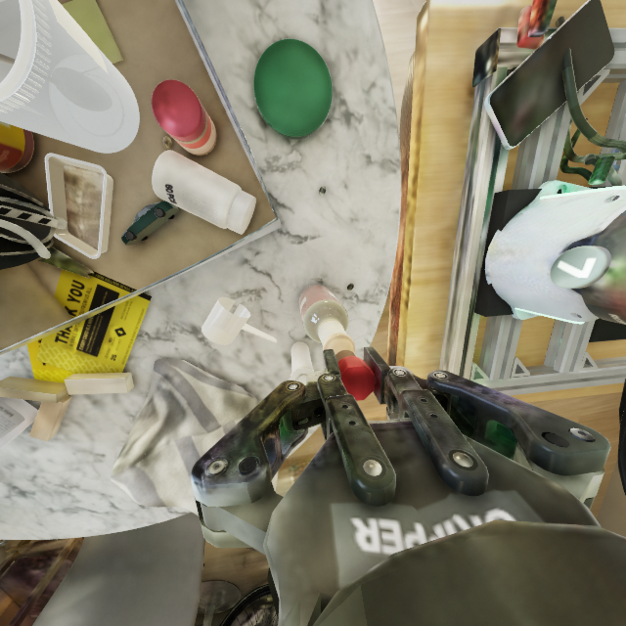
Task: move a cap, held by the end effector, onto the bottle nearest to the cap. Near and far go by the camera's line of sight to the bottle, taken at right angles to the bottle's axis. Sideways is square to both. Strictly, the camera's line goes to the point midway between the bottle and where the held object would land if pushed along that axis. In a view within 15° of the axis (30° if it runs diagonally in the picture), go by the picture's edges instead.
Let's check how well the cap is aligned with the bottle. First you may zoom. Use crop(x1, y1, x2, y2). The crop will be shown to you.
crop(290, 320, 390, 420)
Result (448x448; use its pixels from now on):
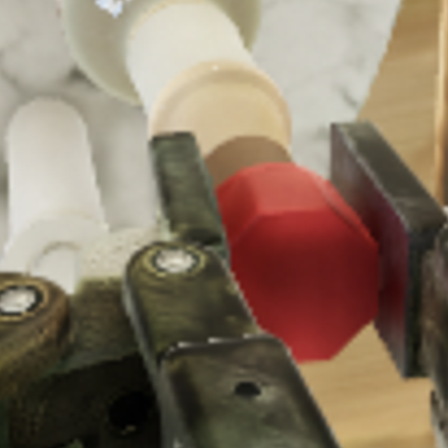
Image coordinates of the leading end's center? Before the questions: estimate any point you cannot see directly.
(273, 237)
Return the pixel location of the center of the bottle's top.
(245, 183)
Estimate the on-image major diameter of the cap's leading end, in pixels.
158 px
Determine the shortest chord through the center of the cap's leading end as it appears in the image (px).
145 px
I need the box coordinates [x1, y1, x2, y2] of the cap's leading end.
[194, 161, 351, 310]
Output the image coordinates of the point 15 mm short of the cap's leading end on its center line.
(297, 289)
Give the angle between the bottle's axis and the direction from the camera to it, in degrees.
32 degrees
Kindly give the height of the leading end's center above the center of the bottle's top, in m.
0.0191 m
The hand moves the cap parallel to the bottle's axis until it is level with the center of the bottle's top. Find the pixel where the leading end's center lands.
(242, 175)
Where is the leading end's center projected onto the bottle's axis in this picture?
(276, 245)
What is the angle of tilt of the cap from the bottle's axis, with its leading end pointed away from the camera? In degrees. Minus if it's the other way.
5
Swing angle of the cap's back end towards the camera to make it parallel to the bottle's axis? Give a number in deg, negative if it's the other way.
-5
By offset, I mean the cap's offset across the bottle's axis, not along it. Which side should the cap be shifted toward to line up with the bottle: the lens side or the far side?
the far side
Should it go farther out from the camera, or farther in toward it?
Farther out from the camera, 1.6 mm.
